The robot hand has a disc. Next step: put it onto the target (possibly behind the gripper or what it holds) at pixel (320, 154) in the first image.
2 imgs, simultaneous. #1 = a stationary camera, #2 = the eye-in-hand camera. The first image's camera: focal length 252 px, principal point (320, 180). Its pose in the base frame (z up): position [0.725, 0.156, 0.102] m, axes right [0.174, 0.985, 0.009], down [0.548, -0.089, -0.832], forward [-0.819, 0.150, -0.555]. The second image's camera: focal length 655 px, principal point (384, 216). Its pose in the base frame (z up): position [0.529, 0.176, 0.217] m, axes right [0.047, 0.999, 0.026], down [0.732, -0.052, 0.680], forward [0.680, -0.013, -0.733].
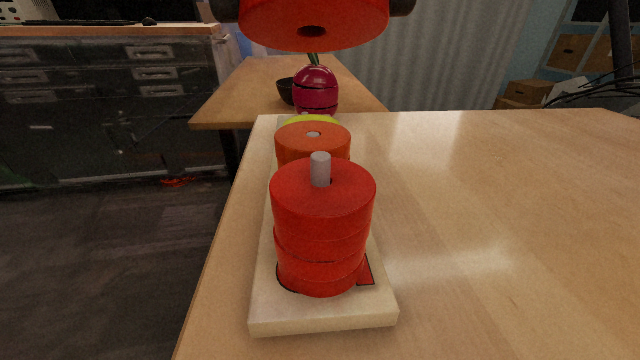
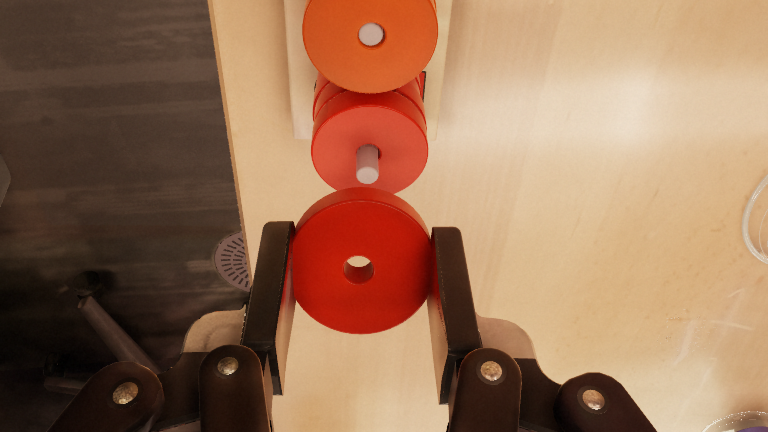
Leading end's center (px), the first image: (314, 32)
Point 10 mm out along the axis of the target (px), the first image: (320, 125)
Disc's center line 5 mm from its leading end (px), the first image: (313, 10)
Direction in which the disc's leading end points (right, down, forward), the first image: [0.03, 0.98, 0.20]
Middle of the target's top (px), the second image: (367, 175)
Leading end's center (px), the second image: (361, 253)
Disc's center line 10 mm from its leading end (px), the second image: (361, 269)
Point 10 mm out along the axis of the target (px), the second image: (367, 197)
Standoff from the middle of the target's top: 34 mm
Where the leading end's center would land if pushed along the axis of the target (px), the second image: (361, 170)
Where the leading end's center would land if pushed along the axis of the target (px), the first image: (314, 152)

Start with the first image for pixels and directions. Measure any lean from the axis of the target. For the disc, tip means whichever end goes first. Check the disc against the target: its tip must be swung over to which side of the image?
Left

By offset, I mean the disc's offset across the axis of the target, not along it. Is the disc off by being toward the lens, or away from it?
Away from the lens, 2 mm.

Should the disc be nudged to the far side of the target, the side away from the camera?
No

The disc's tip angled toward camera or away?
toward

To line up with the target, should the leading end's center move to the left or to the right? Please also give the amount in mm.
Right, 2 mm

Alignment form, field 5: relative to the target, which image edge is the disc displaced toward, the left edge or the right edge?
Left edge

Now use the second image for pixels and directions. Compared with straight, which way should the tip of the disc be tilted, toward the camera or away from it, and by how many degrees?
Toward the camera, 22°

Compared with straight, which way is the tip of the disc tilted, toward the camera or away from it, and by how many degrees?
Away from the camera, 22°
